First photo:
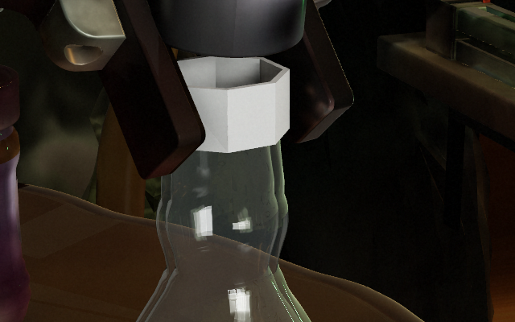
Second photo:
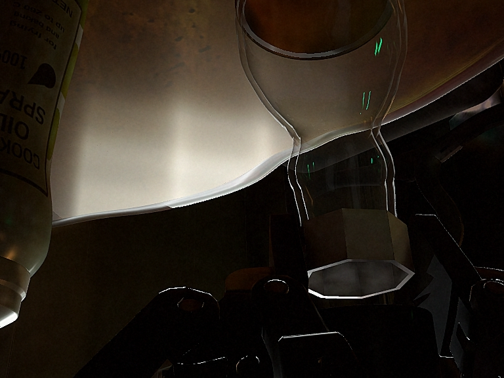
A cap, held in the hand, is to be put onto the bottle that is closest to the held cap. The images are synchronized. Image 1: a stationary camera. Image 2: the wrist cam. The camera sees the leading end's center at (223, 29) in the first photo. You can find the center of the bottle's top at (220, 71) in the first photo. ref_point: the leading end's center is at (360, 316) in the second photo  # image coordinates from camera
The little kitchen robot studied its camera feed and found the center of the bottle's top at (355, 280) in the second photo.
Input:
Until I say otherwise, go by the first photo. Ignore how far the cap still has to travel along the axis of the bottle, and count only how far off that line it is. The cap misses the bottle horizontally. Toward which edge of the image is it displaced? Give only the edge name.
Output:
right
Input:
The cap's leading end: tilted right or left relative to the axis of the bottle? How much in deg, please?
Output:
Left, 4 degrees
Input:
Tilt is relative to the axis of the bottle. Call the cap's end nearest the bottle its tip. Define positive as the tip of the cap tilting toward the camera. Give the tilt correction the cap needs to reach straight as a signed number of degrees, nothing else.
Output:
6
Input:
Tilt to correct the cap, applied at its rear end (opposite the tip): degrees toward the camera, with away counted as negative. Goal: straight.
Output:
-6°
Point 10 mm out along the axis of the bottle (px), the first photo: (220, 26)
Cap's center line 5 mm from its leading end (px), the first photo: (224, 7)
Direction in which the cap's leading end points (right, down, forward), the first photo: [-0.07, 0.90, 0.42]
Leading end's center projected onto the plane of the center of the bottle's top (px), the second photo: (356, 281)
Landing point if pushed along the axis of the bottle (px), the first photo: (223, 71)
